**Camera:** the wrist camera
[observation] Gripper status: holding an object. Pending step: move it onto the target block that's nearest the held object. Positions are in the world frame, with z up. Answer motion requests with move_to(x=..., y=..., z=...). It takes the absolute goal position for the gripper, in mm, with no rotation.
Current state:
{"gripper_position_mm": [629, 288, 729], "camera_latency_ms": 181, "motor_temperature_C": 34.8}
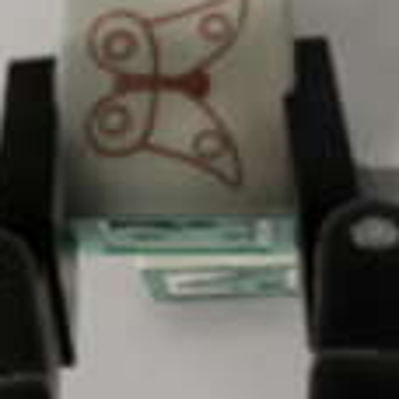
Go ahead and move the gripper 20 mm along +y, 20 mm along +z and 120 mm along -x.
move_to(x=509, y=308, z=749)
